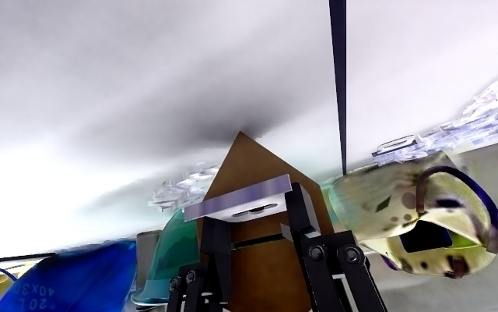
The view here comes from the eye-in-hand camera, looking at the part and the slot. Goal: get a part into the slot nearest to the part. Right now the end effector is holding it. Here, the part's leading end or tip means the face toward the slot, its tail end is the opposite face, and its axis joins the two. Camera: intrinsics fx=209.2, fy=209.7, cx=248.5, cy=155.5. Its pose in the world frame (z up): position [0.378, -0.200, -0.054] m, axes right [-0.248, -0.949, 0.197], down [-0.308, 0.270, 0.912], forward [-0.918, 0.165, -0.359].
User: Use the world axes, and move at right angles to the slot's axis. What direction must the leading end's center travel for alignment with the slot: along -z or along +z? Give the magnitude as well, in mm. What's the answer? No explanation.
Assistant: +z, 12.5 mm

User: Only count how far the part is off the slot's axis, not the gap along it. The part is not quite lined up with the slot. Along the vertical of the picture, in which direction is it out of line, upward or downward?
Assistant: Upward

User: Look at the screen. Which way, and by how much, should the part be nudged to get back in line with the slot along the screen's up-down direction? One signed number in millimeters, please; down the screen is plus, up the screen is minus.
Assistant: +14.0 mm

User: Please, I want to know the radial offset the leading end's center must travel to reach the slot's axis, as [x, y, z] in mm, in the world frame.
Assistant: [0.0, 8.4, 12.5]

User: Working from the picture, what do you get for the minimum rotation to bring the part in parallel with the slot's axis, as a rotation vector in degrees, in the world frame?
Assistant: [0, -11, -13]

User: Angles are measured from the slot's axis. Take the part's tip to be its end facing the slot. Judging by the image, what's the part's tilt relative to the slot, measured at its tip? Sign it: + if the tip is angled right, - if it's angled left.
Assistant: 15°

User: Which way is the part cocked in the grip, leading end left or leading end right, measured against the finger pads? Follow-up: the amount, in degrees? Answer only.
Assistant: Left, 1°

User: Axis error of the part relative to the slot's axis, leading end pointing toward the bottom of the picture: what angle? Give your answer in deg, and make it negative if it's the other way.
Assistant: +8

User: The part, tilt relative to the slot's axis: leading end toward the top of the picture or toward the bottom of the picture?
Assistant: Down

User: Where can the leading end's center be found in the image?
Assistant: (265, 214)

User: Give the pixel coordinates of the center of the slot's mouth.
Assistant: (261, 240)

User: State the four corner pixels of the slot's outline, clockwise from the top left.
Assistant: (228, 244), (295, 230), (297, 236), (229, 250)

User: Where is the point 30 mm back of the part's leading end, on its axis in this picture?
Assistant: (234, 201)

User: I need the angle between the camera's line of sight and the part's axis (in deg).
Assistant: 28°

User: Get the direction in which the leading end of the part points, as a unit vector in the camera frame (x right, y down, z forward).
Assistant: [0.49, 0.40, 0.77]

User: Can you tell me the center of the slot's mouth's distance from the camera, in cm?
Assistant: 13.6 cm

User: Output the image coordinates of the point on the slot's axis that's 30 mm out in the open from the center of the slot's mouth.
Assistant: (249, 244)

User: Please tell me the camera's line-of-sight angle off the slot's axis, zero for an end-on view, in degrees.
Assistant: 12°

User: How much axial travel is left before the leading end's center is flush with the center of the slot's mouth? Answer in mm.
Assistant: Unclear when looking along the axis: about 14 to 28 mm. A look from the side would help.

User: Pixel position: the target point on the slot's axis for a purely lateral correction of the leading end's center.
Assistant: (255, 242)

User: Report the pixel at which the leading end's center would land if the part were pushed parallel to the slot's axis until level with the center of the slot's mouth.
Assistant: (270, 216)

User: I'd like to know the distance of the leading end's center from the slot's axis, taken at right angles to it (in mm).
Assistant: 15.1 mm
